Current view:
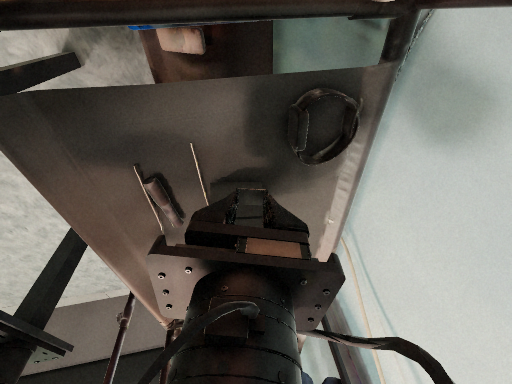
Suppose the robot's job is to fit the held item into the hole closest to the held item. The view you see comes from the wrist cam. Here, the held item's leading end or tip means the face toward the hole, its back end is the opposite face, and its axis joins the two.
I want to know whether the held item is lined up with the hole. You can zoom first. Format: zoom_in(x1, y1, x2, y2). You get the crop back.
zoom_in(200, 160, 300, 260)
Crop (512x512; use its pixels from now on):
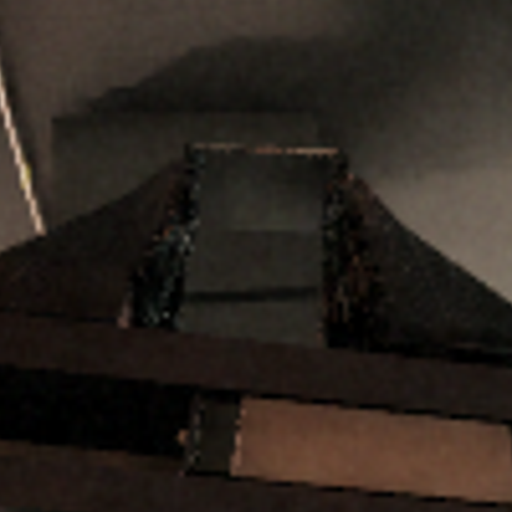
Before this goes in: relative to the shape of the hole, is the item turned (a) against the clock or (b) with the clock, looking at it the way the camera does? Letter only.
b
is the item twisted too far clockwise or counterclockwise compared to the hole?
clockwise
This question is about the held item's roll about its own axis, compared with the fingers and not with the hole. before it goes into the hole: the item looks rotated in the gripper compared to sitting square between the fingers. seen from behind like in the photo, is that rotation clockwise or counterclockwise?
counterclockwise
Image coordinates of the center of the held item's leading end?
[259, 229]
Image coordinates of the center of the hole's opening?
[253, 295]
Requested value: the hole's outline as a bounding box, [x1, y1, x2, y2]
[174, 286, 330, 305]
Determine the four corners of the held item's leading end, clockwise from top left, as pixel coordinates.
[183, 224], [334, 228], [335, 233], [183, 229]
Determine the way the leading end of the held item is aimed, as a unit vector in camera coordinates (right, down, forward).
[-0.11, 0.78, 0.62]
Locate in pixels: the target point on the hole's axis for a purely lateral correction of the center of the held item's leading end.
[261, 228]
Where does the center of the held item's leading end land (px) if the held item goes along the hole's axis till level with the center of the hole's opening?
[251, 296]
